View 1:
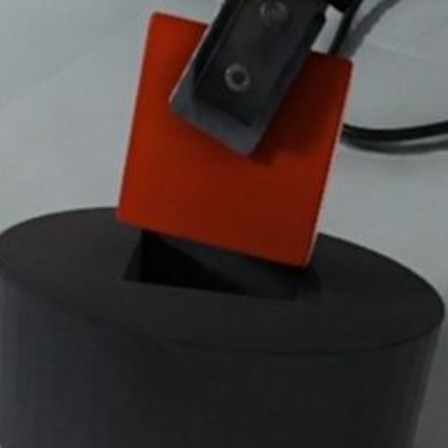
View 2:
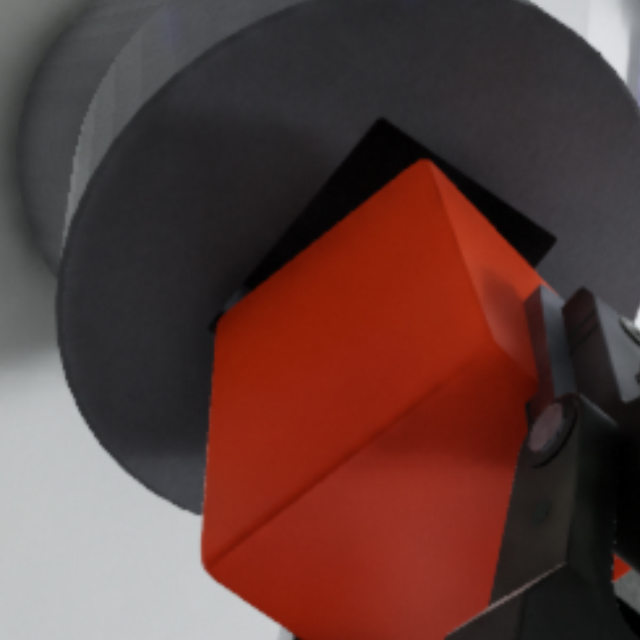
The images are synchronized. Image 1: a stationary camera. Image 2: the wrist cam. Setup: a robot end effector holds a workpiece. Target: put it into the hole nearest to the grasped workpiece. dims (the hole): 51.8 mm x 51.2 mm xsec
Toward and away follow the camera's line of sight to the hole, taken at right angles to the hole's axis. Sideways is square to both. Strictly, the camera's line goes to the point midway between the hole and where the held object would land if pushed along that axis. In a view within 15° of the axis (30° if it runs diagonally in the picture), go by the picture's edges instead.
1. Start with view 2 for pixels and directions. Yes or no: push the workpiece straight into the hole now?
No. Tilt the workpiece's tail end 8 degrees right, pivoting on its leading end. Twist it 10 degrees counterclockwise, as seen from its tail end. Shift the workpiece 1.1 mm right and 2.0 mm toward the camera. Then push it straight in.
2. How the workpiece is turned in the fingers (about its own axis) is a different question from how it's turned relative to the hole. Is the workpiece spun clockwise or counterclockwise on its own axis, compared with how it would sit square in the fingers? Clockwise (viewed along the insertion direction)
clockwise
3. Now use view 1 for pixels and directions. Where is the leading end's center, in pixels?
(225,234)
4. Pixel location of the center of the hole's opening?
(226,262)
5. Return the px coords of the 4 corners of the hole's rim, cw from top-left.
(142,227), (307,249), (327,305), (121,280)
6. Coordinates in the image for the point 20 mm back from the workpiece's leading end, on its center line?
(240,163)
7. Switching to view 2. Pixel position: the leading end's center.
(401,314)
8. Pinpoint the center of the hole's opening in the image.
(392,281)
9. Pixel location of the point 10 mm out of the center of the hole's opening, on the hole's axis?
(406,311)
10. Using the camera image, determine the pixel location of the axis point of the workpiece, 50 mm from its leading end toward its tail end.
(453,549)
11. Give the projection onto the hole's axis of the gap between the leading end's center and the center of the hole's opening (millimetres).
7.4 mm
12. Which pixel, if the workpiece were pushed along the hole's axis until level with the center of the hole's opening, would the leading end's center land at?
(391,291)
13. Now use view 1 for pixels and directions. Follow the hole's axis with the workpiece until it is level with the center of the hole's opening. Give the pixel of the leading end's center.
(222,260)
